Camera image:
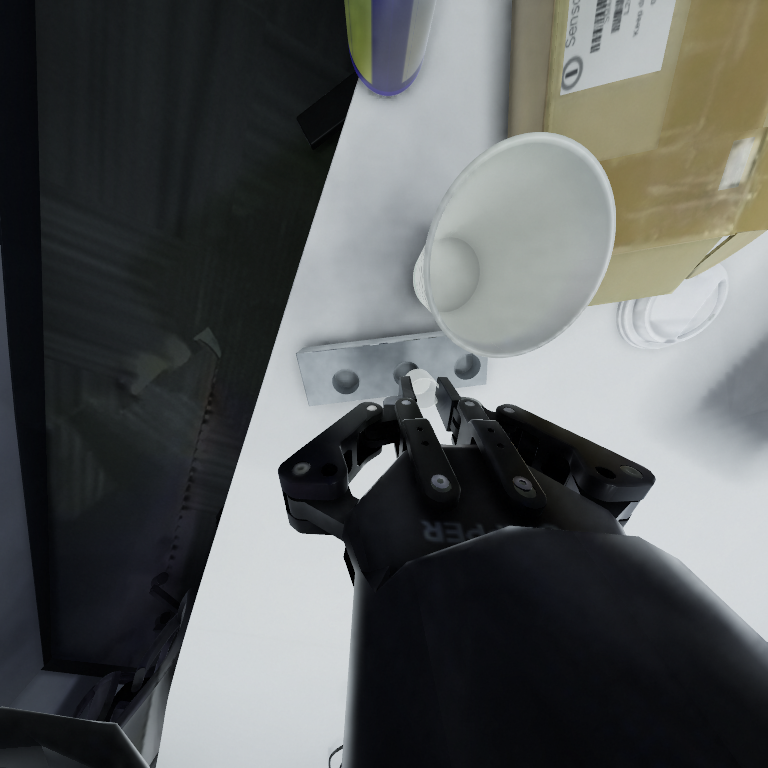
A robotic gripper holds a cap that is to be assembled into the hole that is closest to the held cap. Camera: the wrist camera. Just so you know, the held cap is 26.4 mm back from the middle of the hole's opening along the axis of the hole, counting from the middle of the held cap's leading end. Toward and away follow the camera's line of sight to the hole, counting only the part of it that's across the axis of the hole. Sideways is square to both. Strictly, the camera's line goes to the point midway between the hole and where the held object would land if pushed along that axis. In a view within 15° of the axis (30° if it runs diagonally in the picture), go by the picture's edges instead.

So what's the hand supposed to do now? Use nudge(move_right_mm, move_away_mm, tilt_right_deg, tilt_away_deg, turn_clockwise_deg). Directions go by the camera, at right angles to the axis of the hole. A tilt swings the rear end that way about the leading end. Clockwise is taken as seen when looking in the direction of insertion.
nudge(-5.5, 0.2, 0, 4, 0)
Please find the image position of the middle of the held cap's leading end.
[417, 381]
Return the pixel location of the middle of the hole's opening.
[406, 374]
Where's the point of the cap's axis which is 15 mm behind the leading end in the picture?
[420, 387]
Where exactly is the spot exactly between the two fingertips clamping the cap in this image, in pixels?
[422, 388]
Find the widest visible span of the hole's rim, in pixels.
27
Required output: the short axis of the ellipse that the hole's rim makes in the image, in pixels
25
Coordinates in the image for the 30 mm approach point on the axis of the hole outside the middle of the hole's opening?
[412, 386]
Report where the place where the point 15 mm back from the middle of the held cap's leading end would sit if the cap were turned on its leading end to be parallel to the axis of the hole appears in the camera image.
[421, 388]
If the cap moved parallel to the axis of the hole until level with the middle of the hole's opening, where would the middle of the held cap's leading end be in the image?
[412, 371]
